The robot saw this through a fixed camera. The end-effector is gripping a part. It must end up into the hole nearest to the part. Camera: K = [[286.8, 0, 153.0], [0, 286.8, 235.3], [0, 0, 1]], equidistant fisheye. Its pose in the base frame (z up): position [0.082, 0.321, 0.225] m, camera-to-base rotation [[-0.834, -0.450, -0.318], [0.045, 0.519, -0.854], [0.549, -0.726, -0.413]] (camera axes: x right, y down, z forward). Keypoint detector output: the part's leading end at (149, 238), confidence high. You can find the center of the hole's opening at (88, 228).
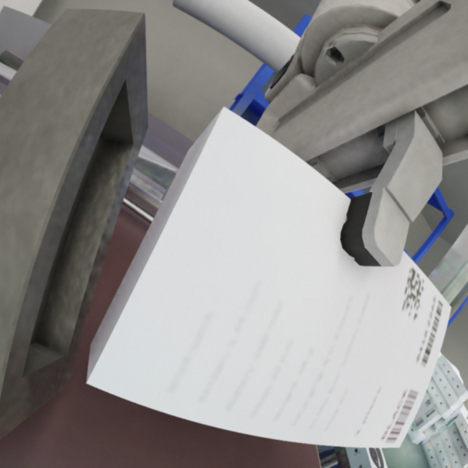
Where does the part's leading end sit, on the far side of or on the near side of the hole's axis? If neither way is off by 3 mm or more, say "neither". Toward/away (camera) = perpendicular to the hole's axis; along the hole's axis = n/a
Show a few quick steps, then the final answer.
Leading end at (149, 238), hole at (88, 228)
Gap along the axis ≈ 17.6 mm
Pushed straight in, it lands at (92, 223)
Its miss has a component of 1.7 px to the far side
Scale that way ≈ 0.96 px/mm
Offset = 1.7 / 0.96 = 1.8 mm
Answer: neither
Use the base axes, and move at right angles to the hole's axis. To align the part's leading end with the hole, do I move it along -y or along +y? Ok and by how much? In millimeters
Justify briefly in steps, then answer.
Move toward the bottom of the picture ≈ 1.7 mm, along [-0.21, 0.51, -0.83]
Move to the far side ≈ -1.8 mm, along [-0.38, -0.83, -0.41]
y: 1.7 × 0.51 + -1.8 × -0.83 = 2.4 mm
Answer: +y, 2.4 mm
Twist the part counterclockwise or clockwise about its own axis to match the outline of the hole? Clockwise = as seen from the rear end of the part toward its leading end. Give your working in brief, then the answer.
Across its leading end, its midline runs from (88, 360) to (203, 131)
Matched to the hole, that would run from (88, 363) to (200, 135)
So it's rolled about 5° counterclockwise
Answer: clockwise
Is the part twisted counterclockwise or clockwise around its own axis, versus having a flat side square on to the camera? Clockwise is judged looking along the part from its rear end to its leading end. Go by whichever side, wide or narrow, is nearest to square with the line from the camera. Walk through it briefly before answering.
Across its leading end, its midline runs from (88, 360) to (203, 131)
Square to the camera, that would run from (90, 352) to (209, 124)
So it's rolled about 9° clockwise
Answer: clockwise
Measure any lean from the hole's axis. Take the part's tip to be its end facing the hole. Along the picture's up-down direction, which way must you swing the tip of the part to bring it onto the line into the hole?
Downward
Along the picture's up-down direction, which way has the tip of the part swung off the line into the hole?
Upward
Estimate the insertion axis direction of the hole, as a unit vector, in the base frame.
[0.90, -0.23, -0.37]
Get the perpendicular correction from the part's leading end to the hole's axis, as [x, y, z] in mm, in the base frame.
[0.3, 2.4, -0.7]
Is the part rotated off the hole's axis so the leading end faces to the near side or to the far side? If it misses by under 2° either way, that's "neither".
near side
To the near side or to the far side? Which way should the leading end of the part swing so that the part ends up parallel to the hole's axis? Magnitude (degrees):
far side, 11°
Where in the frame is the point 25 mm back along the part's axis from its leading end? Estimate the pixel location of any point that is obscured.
(222, 276)
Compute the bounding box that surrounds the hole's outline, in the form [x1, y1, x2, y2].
[21, 78, 133, 377]
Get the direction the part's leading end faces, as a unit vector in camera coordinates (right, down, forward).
[-0.88, -0.46, -0.12]
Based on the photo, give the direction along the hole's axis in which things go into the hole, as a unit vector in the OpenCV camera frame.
[-0.96, -0.26, 0.06]
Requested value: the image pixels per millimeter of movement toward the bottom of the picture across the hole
3.5
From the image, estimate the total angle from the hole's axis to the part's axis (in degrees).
17°
